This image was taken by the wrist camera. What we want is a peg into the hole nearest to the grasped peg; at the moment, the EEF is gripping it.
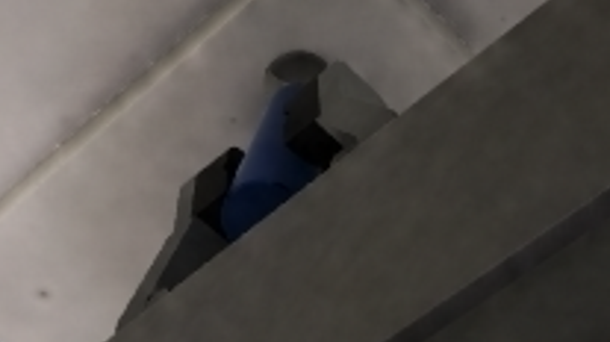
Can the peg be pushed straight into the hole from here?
Not yet. Tilt the peg's rear end 9 degrees right and 10 degrees away from the camera, pivoting on its leading end. Move the peg 1.8 mm toward the camera. Then slide it straight in.
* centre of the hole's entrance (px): (298,82)
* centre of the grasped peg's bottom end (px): (301,115)
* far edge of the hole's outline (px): (300,112)
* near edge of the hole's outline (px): (297,51)
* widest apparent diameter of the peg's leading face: 70 px
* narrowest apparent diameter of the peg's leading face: 64 px
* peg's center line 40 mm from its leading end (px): (272,197)
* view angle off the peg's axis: 24 degrees
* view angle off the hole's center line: 31 degrees
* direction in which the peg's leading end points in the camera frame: [0.17, -0.23, 0.96]
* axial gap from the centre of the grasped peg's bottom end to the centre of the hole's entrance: 11.5 mm
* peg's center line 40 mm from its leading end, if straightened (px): (307,231)
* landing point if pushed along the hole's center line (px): (299,88)
